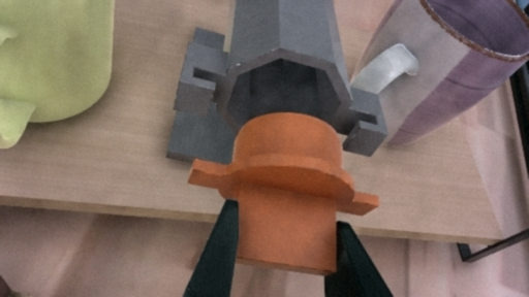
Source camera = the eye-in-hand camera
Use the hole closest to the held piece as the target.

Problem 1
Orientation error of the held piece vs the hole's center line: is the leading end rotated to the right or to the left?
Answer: right
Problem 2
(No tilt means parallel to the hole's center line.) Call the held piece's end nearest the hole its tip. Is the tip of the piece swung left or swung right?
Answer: It's swung right.
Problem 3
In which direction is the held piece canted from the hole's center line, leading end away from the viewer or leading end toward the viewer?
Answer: toward
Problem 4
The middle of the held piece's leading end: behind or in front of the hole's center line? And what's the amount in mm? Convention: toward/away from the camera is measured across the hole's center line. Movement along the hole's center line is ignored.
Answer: 4.9 mm behind
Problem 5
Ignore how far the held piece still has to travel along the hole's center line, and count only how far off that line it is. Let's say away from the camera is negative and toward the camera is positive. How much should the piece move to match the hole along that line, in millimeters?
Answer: +4.9 mm
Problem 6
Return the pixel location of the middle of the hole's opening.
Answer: (283, 106)
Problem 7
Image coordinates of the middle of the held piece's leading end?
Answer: (288, 139)
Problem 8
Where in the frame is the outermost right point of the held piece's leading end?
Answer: (339, 140)
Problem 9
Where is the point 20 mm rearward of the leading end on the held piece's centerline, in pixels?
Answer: (285, 189)
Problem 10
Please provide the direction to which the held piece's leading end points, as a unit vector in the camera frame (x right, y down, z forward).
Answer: [0.08, -0.88, 0.47]
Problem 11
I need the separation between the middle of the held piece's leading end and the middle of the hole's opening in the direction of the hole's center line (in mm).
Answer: 12.6
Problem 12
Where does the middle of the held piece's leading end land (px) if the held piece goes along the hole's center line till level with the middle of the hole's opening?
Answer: (287, 115)
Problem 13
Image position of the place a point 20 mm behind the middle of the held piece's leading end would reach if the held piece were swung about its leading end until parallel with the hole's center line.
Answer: (289, 182)
